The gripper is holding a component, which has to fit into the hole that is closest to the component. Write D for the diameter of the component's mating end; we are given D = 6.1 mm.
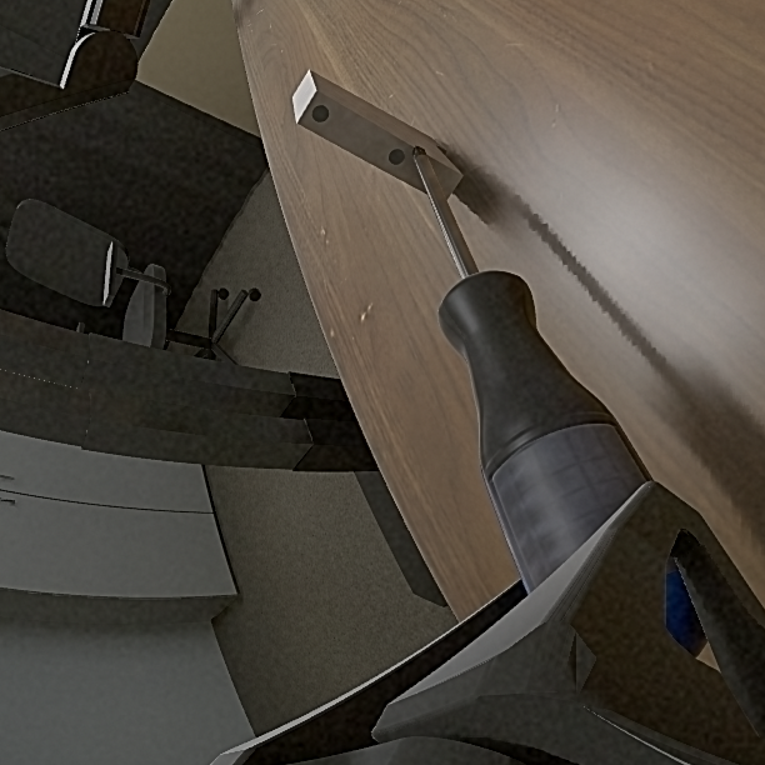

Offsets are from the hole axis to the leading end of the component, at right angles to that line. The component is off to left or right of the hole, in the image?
Right
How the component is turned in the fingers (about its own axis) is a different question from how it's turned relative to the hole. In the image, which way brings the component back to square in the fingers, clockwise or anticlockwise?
clockwise
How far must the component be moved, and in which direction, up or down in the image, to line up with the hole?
3 mm down
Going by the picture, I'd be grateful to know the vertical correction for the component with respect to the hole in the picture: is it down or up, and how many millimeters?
Down, 3 mm
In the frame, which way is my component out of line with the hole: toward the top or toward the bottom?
top
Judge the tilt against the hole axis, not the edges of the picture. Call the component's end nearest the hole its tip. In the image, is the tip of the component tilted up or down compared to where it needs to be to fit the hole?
up
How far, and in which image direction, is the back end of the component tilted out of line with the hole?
4.9° to the left
